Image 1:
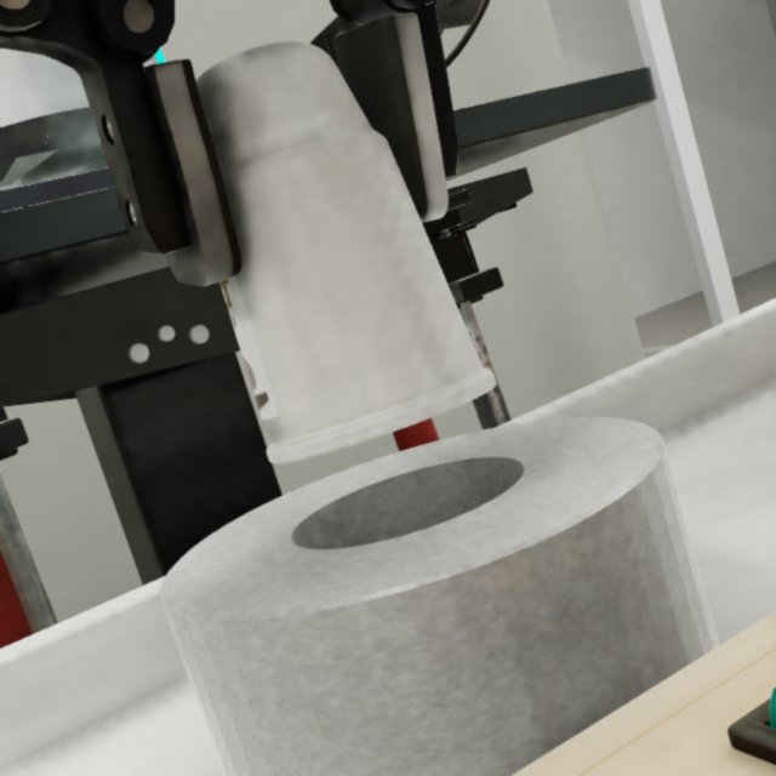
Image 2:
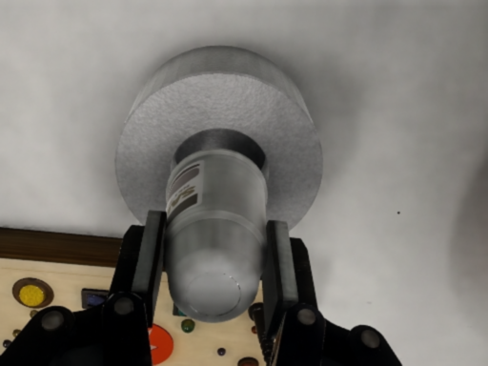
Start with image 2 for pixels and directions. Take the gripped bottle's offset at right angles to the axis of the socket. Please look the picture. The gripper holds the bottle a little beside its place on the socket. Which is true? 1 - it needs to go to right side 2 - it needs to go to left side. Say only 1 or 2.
1
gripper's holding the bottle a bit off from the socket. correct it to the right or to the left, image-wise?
to the right
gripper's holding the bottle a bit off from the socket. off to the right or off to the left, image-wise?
to the left
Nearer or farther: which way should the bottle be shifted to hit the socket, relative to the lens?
Nearer
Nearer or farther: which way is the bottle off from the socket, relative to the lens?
Farther
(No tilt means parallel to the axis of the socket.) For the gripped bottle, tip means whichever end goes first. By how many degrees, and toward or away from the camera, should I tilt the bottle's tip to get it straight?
5 degrees, toward the camera.
